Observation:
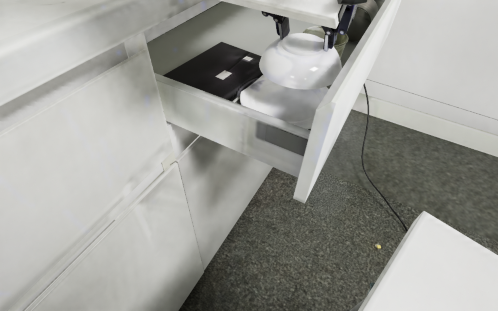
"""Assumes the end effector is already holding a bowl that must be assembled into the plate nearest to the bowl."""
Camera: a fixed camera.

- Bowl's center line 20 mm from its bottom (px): (301, 54)
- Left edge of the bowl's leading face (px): (259, 61)
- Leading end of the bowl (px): (300, 65)
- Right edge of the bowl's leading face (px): (341, 70)
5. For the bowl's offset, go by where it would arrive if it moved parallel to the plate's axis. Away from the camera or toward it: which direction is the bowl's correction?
Toward the camera.
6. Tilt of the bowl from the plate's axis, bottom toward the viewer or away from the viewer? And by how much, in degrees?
0°
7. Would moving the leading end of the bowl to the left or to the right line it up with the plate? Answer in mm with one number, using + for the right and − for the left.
-12
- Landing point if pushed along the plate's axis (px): (295, 92)
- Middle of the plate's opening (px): (287, 97)
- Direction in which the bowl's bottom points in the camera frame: [-0.01, 0.67, 0.74]
